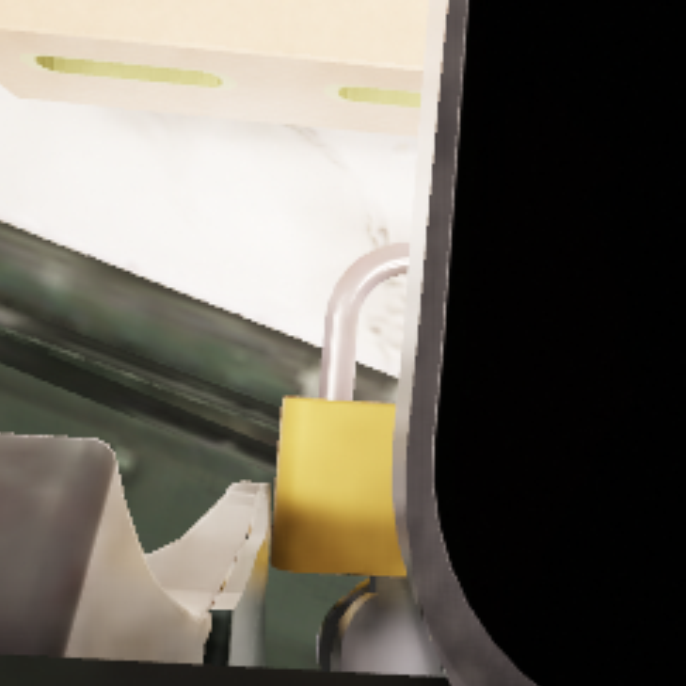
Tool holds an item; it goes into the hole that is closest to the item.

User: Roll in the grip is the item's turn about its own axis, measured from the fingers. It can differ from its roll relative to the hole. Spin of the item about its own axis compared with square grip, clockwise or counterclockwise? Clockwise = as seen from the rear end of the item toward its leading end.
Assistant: Clockwise

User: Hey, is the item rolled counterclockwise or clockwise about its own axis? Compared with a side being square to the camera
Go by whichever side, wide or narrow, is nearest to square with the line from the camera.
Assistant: Clockwise

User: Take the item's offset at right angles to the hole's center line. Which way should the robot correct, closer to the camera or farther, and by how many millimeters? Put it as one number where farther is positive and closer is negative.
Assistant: +11.4 mm

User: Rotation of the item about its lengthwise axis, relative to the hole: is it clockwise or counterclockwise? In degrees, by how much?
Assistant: 8° clockwise

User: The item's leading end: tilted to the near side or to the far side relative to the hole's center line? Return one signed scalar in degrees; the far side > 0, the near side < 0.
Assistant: 1
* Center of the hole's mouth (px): (429, 101)
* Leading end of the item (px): (415, 241)
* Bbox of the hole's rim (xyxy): [337, 86, 520, 115]
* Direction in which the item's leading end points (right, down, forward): [0.07, -0.99, 0.11]
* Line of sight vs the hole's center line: 75°
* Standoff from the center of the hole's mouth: 24.6 mm
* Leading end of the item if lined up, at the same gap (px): (415, 251)
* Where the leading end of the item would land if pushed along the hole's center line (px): (429, 82)
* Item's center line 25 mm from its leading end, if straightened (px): (400, 408)
